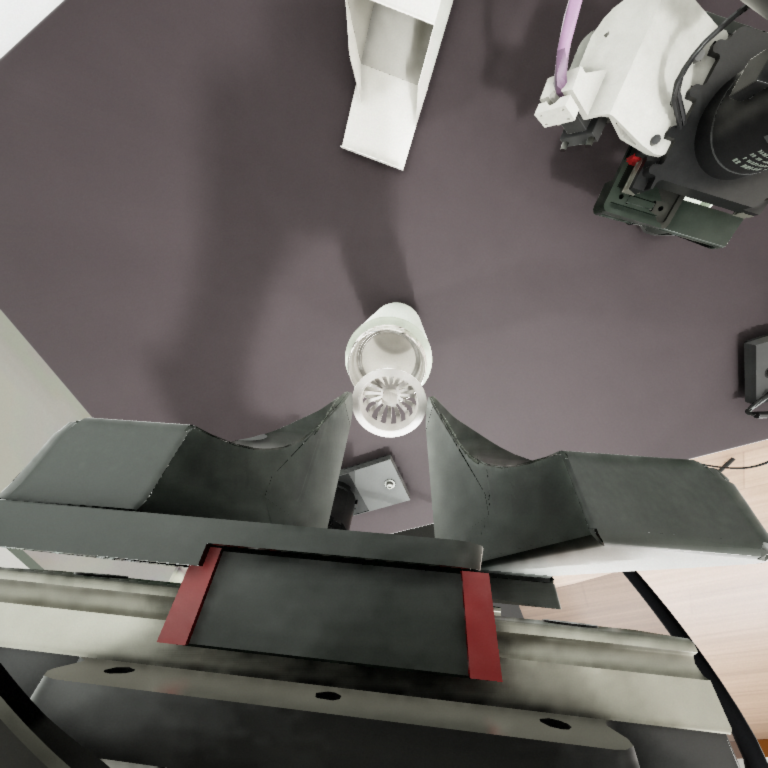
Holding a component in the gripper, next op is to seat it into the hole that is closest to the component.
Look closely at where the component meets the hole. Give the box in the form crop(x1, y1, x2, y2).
crop(290, 300, 480, 490)
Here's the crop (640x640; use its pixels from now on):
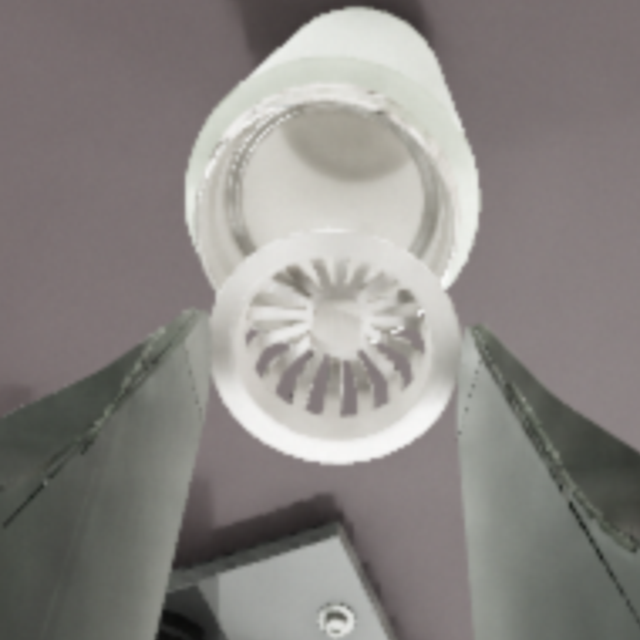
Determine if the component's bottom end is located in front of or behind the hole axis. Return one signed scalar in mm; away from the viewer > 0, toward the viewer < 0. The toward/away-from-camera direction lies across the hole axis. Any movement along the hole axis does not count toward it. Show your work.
Leading end at (338,313), hole at (324,229)
Gap along the axis ≈ 9.3 mm
Pushed straight in, it lands at (341,295)
Its miss has a component of 61.7 px away from the viewer
Scale that way ≈ 4.96 px/mm
Offset = 61.7 / 4.96 = 12.4 mm
So: 12.4
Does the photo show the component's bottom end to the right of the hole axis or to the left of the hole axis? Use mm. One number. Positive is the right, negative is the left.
5.5
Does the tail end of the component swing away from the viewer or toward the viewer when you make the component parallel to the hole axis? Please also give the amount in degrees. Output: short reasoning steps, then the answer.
If it were straight, the component would be seen about 22° from end-on
It's seen about 22° from end-on
Its tail end leans 22 - 22 = 0°
So: 0 degrees
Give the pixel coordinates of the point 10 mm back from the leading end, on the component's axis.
(335,335)
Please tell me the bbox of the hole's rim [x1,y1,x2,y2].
[199, 103, 452, 345]
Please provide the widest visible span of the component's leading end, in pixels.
168
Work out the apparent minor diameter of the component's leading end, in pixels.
154
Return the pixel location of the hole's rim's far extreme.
(303,344)
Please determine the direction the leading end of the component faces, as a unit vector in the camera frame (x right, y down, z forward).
[0.08, -0.35, 0.93]
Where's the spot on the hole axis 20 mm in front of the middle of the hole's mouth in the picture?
(316,264)
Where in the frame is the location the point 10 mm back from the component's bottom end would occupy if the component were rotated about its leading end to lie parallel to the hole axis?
(335,335)
